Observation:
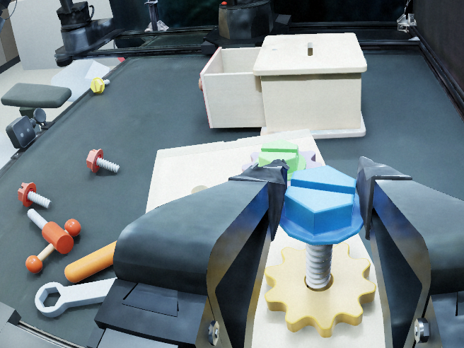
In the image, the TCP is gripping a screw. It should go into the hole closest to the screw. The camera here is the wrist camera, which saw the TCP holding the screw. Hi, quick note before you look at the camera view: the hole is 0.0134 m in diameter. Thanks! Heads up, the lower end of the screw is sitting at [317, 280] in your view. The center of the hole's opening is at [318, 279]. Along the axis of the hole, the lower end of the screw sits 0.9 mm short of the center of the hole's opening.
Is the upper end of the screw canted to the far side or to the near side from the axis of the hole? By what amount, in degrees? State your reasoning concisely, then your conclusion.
If it were straight, the screw would be seen about 34° from end-on
It's seen about 35° from end-on
Its upper end leans 35 - 34 = 1° to the far side, so its bottom points to the near side
Answer: Far side, 1°

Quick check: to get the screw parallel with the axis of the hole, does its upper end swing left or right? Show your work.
Bottom at [317, 280]
50 mm back along its center line: [320, 204]
If it were straight, that would be at [312, 206]
The difference has a component of 8.1 px right
At about 2.67 px/mm, that's 8.1 / 2.67 = 3.0 mm
Its upper end leans asin(3.0 / 50) = 3° that way, so its bottom points left
Answer: Left

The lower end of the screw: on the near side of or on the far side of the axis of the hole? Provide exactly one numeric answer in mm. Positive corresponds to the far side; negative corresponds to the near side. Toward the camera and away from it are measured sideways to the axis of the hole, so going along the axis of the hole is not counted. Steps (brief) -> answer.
Bottom at [317, 280], hole at [318, 279]
Gap along the axis ≈ 0.9 mm
Pushed straight in, it lands at [318, 281]
Its miss has a component of 1.4 px to the near side
Scale that way ≈ 1.69 px/mm
Offset = 1.4 / 1.69 = 0.8 mm
Answer: -0.8

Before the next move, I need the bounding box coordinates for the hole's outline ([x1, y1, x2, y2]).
[304, 268, 333, 291]

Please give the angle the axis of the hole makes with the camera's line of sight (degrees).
34°

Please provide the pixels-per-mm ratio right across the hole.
2.1
